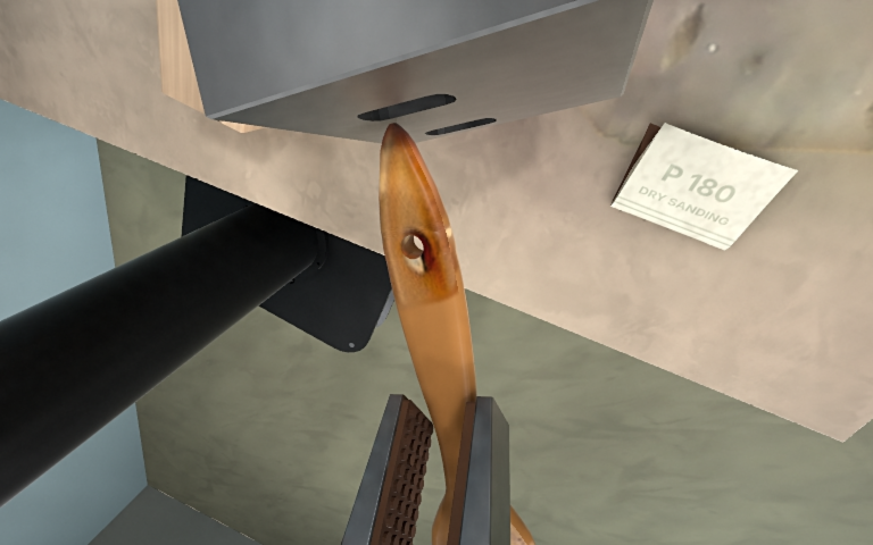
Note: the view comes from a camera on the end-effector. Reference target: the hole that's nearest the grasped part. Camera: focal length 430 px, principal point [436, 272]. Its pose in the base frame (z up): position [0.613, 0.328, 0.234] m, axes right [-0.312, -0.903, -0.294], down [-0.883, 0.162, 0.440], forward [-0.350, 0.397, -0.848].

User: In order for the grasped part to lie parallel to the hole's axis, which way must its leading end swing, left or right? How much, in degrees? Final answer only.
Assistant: 2.1° right
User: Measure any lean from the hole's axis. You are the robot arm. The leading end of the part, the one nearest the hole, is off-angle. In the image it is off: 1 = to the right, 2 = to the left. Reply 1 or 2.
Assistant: 2
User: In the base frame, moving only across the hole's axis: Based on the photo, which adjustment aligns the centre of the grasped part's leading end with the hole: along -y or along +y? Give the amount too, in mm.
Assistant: 7.2 mm -y
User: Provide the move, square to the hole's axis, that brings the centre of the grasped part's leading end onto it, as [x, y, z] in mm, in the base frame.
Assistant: [1.0, -7.2, 6.2]
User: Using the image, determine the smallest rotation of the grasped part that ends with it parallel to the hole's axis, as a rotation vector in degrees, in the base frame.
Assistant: [0, 5, 0]
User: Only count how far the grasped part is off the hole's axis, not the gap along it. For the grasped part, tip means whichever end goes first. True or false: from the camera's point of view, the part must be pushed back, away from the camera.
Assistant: False
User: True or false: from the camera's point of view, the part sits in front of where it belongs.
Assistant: False
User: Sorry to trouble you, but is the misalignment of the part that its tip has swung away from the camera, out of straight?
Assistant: No
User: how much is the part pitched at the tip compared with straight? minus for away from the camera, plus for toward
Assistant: +4.5°
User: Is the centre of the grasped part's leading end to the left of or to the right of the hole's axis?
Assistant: Left
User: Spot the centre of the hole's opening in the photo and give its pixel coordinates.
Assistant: [406, 108]
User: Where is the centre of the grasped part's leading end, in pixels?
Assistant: [392, 123]
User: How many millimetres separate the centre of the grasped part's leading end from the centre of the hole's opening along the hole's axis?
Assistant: 1.3 mm
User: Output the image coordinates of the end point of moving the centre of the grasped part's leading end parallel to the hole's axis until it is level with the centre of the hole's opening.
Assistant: [392, 118]
